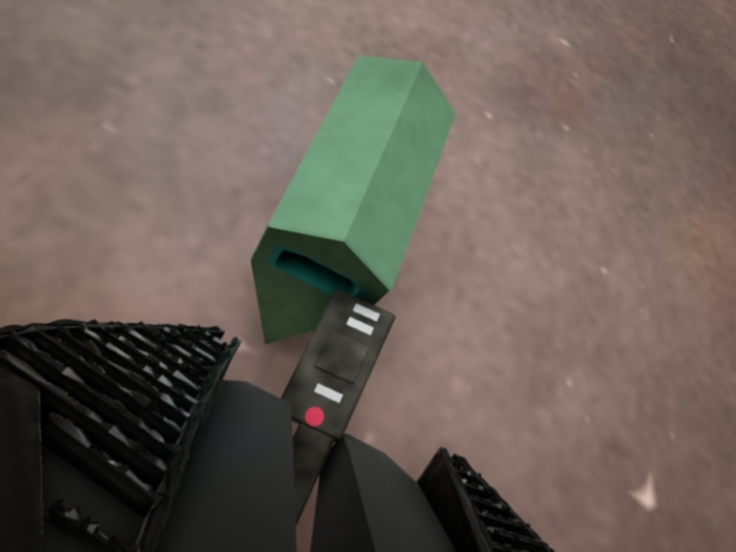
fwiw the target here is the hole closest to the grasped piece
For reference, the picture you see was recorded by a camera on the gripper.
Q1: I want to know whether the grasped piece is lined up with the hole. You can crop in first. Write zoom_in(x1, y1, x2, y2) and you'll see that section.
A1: zoom_in(200, 200, 550, 550)
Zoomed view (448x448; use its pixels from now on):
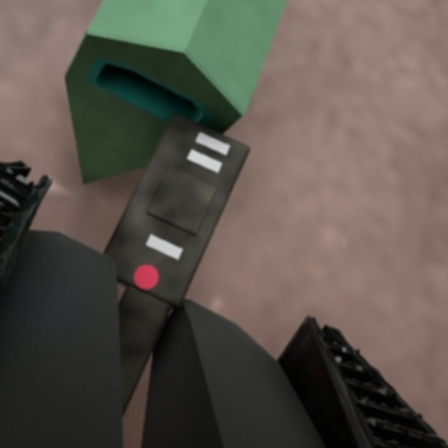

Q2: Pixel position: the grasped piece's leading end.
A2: [211, 132]

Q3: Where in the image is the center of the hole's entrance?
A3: [150, 96]

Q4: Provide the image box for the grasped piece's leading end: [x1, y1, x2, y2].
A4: [172, 112, 250, 153]

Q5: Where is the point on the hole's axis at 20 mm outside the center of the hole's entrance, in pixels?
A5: [98, 211]

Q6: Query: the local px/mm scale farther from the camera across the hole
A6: 3.3

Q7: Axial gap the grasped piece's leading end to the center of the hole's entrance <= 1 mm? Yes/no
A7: yes

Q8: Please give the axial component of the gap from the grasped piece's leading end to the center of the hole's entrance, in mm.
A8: 0.7

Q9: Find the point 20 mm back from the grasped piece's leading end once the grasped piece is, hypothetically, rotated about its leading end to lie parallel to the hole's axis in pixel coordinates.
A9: [166, 250]

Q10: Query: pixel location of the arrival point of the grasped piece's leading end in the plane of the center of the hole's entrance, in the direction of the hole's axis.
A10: [212, 129]

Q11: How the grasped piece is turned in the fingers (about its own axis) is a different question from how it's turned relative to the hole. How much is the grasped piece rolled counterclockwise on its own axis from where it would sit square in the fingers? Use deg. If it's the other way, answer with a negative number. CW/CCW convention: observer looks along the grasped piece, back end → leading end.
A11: 15.3

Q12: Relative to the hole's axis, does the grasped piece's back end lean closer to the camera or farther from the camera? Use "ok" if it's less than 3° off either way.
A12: farther

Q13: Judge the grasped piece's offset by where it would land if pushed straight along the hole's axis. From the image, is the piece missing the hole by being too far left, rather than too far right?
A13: No

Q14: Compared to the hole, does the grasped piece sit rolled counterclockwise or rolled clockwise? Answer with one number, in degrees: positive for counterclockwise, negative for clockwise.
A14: 14.3

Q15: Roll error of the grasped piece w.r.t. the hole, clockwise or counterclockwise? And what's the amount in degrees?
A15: 14.3° counterclockwise

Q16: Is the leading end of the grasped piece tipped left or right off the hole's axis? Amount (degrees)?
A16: 3.5° right

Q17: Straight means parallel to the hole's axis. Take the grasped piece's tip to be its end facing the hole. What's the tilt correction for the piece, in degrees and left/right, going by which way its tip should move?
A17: 3.5° left

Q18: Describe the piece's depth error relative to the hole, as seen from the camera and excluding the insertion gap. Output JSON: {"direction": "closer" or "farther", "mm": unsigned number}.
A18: {"direction": "farther", "mm": 2.0}

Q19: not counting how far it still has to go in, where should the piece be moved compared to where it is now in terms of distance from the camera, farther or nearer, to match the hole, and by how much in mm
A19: nearer, 2.0 mm

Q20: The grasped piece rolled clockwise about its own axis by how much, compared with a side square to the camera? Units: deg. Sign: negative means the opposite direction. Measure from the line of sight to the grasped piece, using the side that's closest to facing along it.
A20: -3.5
